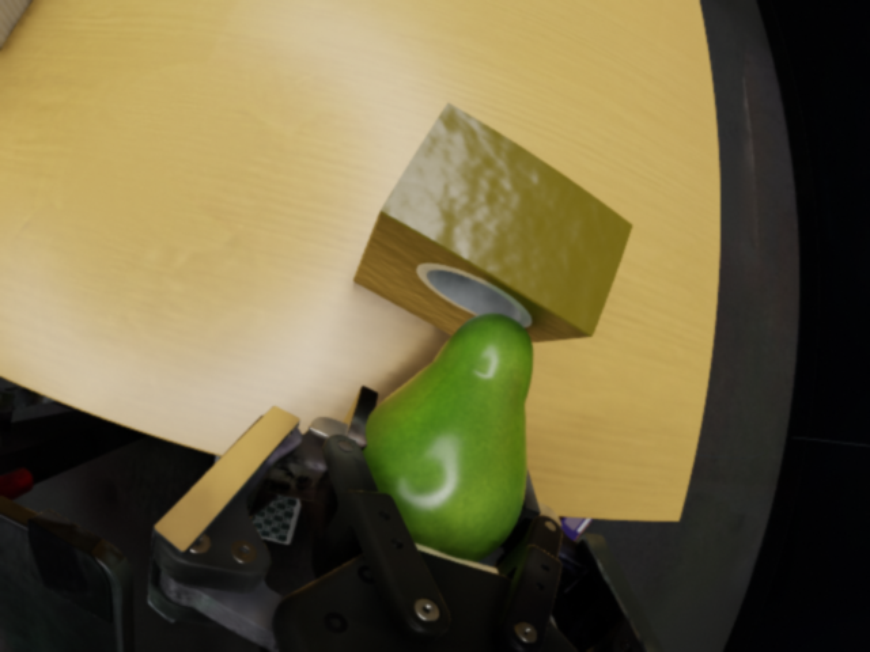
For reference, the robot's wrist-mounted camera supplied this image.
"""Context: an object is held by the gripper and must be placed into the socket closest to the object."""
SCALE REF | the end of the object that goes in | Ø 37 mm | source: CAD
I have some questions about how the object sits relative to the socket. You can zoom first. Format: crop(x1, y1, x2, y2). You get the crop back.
crop(320, 150, 700, 530)
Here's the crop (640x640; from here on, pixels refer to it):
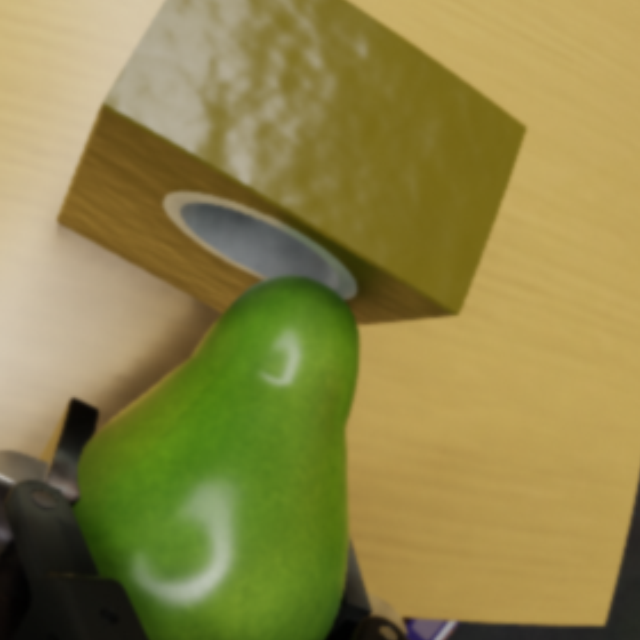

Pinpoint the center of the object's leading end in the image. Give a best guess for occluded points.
[316, 285]

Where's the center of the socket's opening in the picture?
[258, 249]

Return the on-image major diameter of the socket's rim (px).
175

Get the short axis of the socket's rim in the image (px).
49

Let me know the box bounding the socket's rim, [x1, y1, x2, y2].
[180, 202, 339, 291]

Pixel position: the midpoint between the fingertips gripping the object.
[191, 482]

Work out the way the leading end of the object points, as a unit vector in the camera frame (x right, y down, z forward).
[0.43, -0.88, 0.20]

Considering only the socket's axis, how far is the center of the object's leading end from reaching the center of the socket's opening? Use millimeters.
0.4 mm

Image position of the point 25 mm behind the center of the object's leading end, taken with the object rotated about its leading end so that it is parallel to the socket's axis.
[269, 385]

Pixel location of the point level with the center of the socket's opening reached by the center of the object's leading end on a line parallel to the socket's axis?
[317, 283]

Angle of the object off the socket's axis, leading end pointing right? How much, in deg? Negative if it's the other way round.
-1

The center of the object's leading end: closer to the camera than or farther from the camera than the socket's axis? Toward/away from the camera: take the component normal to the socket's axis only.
Farther

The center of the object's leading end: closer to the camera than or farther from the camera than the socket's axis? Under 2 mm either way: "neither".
Farther

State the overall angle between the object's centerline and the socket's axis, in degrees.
1

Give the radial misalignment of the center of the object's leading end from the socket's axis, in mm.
15.9
